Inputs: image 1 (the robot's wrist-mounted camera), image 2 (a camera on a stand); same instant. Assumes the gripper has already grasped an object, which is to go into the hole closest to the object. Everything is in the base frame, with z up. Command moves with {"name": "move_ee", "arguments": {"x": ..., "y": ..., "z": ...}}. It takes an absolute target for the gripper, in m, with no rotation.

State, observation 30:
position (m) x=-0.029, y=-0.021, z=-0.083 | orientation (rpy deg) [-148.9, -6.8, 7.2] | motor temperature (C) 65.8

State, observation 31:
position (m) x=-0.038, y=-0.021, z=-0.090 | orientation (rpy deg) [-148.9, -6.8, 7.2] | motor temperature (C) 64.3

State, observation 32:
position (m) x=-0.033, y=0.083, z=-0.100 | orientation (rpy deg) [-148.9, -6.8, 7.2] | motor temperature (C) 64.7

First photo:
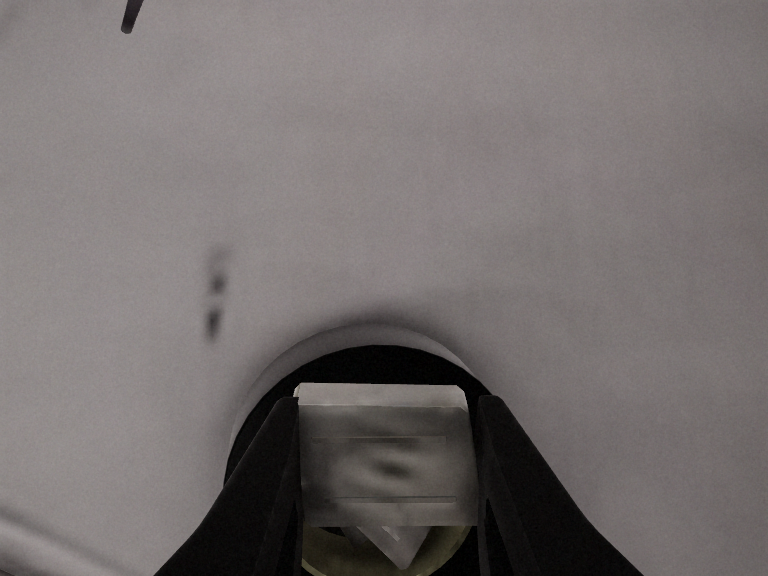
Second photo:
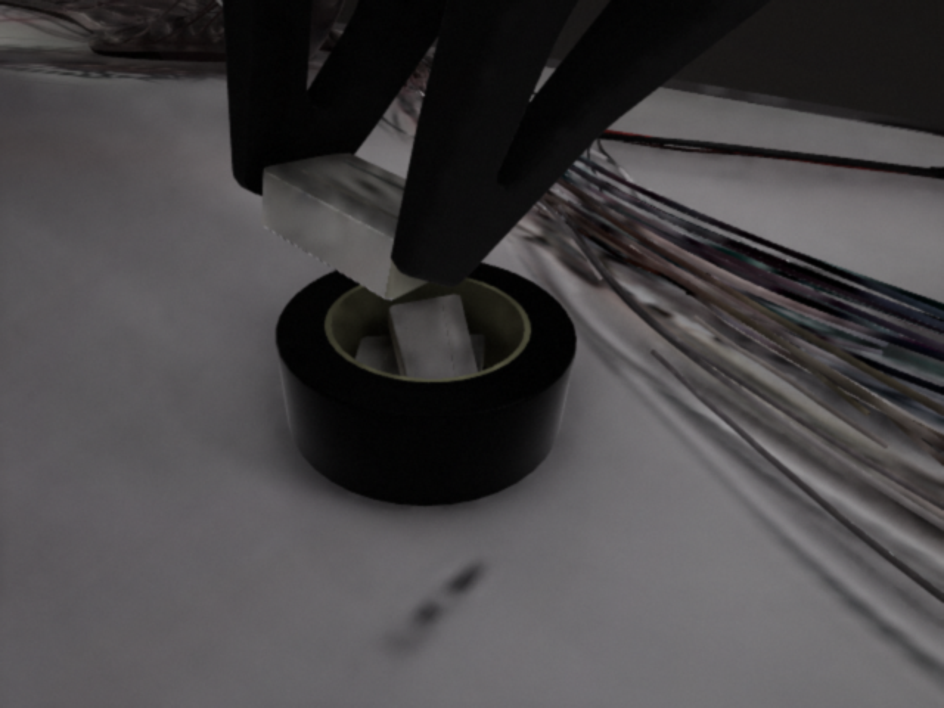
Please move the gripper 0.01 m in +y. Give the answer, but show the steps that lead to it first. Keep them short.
Now at x=-0.033, y=0.083, z=-0.100
Move by x=0.000, y=0.010, z=0.000
x: -0.033 + 0.000 = -0.033
y: 0.083 + 0.010 = 0.093
z: -0.100 + 0.000 = -0.100
Answer: {"name": "move_ee", "arguments": {"x": -0.033, "y": 0.093, "z": -0.100}}
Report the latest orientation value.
[-148.9, -6.8, 7.2]
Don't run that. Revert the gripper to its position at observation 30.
{"name": "move_ee", "arguments": {"x": -0.029, "y": -0.021, "z": -0.083}}
